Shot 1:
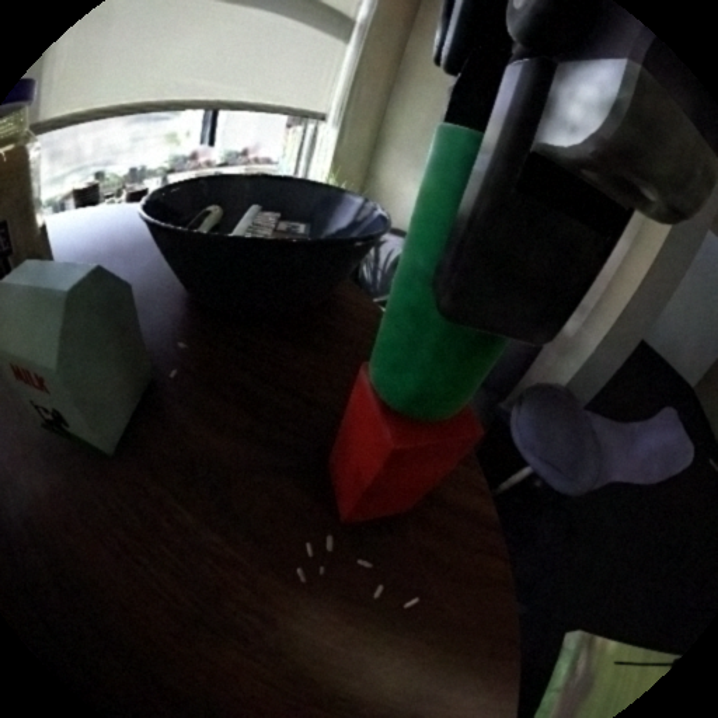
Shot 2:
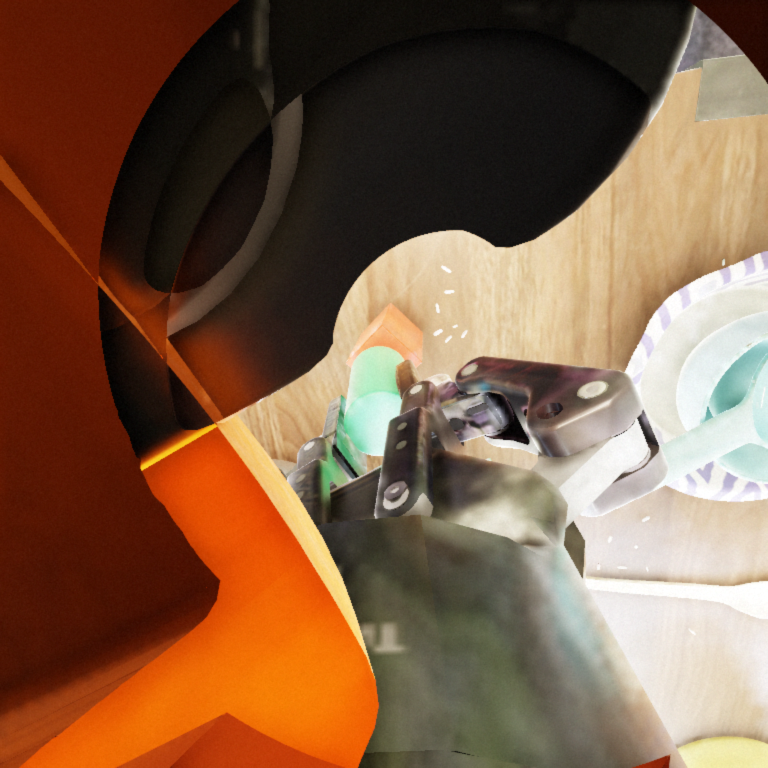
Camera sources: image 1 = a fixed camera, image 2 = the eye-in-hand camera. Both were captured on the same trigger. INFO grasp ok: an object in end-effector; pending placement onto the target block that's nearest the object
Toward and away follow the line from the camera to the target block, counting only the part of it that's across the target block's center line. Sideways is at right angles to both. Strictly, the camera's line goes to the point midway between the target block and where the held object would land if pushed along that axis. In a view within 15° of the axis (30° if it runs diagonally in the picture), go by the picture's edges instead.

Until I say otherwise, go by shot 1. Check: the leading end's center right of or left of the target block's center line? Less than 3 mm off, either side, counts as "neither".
left
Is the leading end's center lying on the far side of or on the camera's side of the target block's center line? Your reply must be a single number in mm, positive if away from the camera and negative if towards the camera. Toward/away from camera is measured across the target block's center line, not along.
2
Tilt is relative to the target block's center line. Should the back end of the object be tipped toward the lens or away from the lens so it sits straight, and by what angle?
Away from the lens, 7°
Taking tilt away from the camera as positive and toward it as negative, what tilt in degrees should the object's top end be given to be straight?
+7°
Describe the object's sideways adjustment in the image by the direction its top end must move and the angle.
Right, 2°
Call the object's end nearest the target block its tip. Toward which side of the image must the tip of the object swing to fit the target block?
Left
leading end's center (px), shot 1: [420, 376]
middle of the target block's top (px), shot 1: [424, 397]
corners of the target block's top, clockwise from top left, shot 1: [361, 360], [444, 360], [487, 434], [393, 449]
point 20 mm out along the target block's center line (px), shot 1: [456, 341]
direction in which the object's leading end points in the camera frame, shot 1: [-0.15, 0.67, 0.72]
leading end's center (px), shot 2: [379, 372]
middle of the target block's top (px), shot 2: [383, 362]
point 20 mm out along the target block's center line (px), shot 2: [379, 375]
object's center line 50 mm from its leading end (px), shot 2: [381, 415]
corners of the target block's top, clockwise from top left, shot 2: [381, 324], [423, 362], [385, 399], [344, 363]
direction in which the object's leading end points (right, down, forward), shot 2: [-0.03, -0.38, 0.92]
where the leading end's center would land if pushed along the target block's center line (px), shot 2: [379, 369]
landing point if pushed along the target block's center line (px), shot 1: [415, 386]
